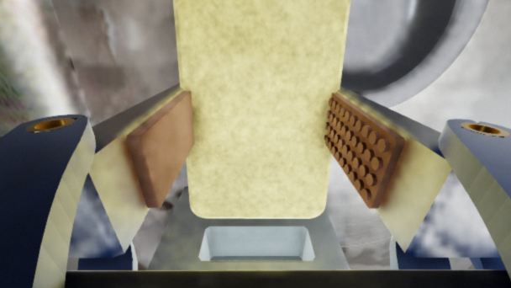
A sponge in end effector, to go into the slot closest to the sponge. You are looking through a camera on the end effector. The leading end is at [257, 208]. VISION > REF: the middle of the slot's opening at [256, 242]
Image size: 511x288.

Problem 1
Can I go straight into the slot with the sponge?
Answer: No. Tilt the sponge's tail end 13° toward the camera, pivoting on its leading end. Shift the sponge 3 mm away from the camera. Then guide it straight in.
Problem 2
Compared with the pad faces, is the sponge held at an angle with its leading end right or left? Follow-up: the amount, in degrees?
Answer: 0°
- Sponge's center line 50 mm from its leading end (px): [259, 107]
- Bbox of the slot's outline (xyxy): [197, 226, 316, 260]
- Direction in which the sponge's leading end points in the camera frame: [-0.01, 0.96, 0.28]
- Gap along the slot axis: 30 mm
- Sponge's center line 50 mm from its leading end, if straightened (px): [258, 113]
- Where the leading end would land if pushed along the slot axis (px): [256, 247]
